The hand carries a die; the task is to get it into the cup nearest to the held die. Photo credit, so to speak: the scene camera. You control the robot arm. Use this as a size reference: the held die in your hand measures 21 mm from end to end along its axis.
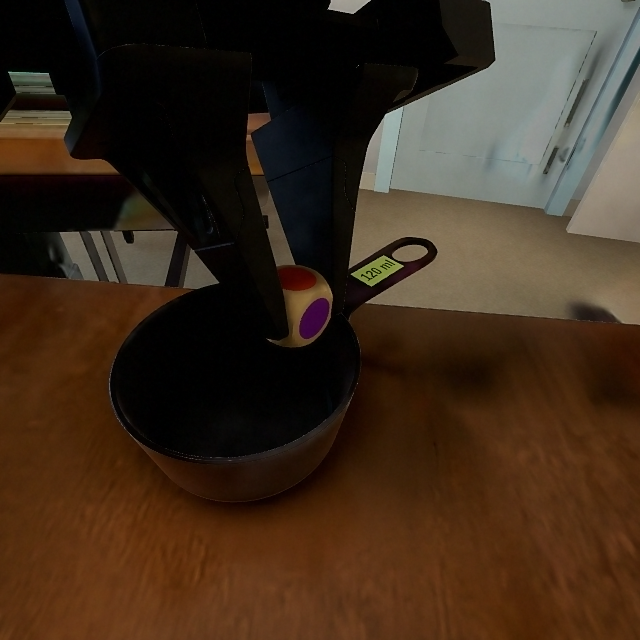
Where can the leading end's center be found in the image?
(290, 329)
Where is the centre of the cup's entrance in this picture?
(241, 350)
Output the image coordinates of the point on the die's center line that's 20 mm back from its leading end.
(293, 281)
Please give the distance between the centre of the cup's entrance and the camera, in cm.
13.6 cm
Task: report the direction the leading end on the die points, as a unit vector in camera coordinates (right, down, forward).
[-0.09, 0.81, 0.58]
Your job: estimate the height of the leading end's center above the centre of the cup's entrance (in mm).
1.7 mm
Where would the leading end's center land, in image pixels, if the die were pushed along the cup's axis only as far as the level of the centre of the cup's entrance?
(290, 333)
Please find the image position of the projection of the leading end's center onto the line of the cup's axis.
(240, 347)
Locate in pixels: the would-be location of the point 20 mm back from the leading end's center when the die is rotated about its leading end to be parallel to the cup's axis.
(290, 285)
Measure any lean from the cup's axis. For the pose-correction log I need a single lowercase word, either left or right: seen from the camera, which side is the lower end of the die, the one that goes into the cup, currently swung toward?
left
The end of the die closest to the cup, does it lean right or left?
It leans left.
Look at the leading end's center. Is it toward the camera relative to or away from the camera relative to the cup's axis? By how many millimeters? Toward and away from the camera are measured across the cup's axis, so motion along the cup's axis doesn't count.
away, 7.1 mm
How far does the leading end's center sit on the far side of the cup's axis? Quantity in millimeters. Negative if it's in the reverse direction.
7.1
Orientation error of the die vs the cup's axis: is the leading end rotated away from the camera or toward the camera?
toward
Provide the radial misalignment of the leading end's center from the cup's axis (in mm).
19.0 mm
